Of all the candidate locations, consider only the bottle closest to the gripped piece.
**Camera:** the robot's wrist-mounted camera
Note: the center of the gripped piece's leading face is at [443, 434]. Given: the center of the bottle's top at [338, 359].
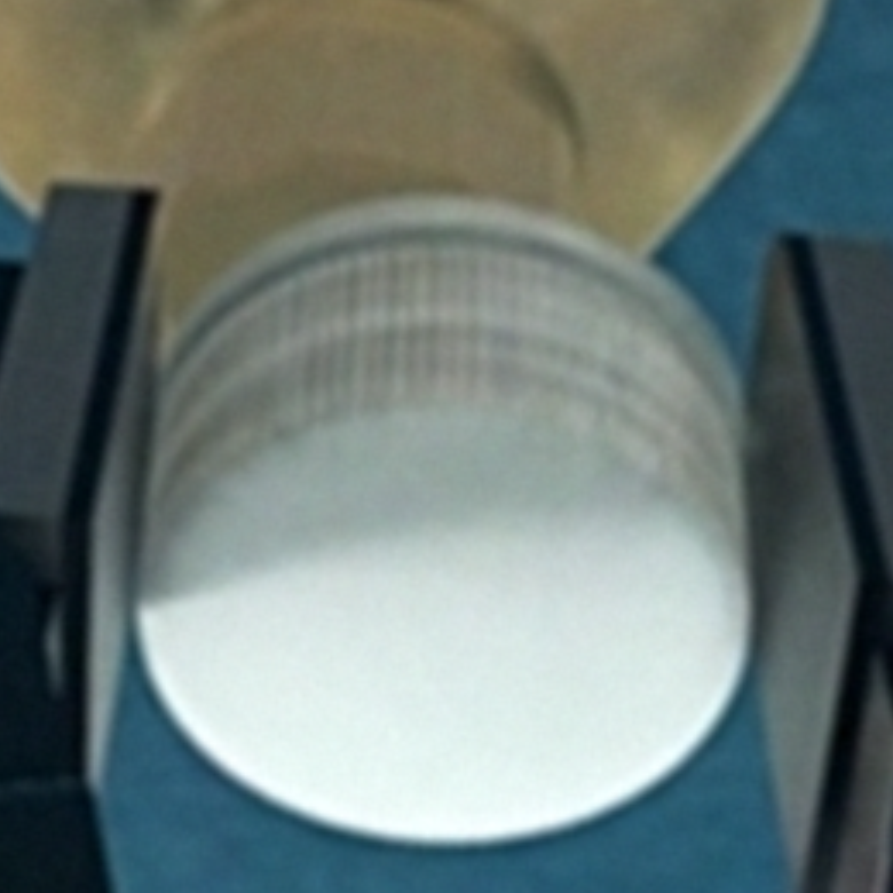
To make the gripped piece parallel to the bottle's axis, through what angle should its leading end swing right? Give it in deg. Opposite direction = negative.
+1
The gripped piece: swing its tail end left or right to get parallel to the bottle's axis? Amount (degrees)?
left, 1°
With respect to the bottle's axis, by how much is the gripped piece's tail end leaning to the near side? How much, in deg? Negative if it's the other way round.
-2
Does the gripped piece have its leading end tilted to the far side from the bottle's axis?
no
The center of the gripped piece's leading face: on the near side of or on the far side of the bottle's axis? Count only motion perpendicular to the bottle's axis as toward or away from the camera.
far side
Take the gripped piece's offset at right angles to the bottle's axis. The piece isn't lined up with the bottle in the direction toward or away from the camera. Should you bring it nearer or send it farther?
Nearer
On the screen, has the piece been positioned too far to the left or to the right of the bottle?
It has been positioned too far to the right.
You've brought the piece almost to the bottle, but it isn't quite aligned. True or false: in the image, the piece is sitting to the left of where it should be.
False
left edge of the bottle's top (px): [89, 340]
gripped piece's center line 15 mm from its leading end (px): [441, 595]
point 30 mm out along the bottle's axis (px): [306, 678]
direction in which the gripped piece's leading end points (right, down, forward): [0.07, -0.57, 0.82]
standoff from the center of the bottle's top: 2.9 mm
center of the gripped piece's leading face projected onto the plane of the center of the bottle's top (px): [444, 406]
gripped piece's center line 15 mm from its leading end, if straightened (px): [436, 589]
